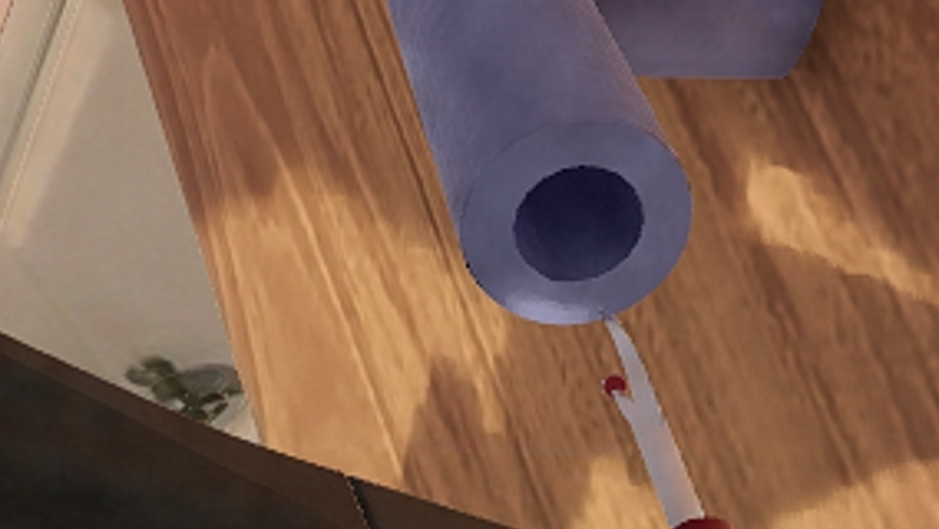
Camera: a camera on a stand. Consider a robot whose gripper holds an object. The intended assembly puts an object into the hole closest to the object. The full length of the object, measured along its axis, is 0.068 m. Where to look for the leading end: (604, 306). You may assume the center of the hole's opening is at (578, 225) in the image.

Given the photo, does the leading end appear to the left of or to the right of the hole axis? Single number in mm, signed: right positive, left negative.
-0.6

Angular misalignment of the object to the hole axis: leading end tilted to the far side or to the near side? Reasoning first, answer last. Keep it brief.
If it were straight, the object would be seen about 35° from end-on
It's seen about 39° from end-on
Its rear end leans 39 - 35 = 4° to the far side, so its leading end points to the near side
Answer: near side

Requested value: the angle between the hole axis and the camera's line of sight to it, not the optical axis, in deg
32 deg

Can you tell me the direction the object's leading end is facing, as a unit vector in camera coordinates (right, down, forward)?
[-0.21, -0.56, 0.80]

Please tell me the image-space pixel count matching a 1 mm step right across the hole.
11.4

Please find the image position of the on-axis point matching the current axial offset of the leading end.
(614, 311)

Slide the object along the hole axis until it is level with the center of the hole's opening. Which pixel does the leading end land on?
(569, 220)
